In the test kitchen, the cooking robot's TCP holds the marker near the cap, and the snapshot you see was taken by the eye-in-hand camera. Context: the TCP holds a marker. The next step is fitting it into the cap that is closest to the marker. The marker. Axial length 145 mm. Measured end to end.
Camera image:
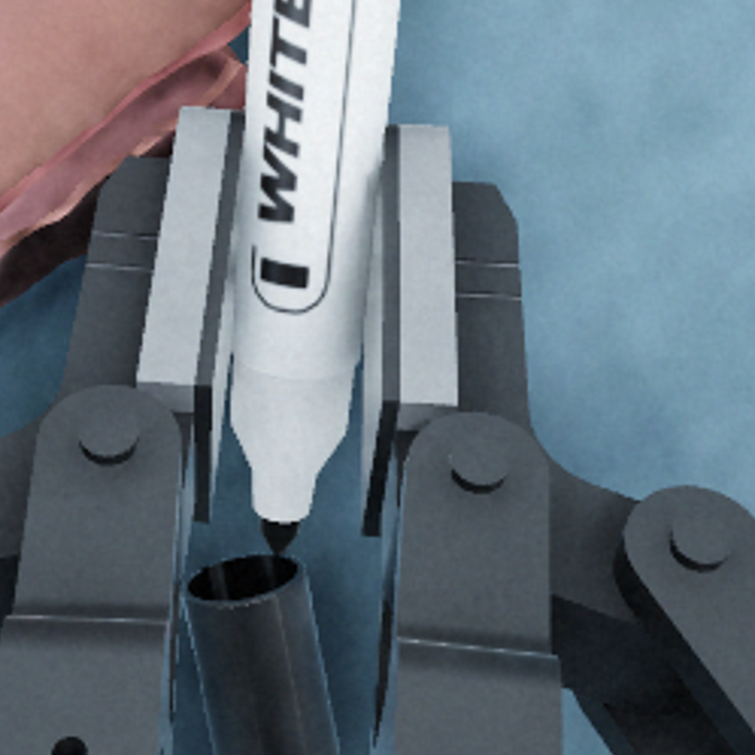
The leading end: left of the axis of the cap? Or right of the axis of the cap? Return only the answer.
right

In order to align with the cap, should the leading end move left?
yes

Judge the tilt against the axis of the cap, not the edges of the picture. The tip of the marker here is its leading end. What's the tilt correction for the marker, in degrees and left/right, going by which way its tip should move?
13° right

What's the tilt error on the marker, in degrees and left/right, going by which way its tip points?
13° left

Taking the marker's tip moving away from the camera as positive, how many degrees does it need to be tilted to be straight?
-15°

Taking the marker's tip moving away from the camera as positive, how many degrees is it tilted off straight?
15°

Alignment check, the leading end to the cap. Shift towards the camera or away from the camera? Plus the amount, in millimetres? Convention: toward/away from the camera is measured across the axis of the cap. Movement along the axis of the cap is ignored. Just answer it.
away, 2.8 mm

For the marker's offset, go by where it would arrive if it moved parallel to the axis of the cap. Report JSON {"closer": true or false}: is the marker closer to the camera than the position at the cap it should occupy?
{"closer": true}
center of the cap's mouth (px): (242, 577)
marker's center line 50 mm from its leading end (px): (313, 139)
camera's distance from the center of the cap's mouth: 19.4 cm
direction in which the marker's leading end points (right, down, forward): [-0.08, 0.88, 0.47]
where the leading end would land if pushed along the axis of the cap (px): (283, 578)
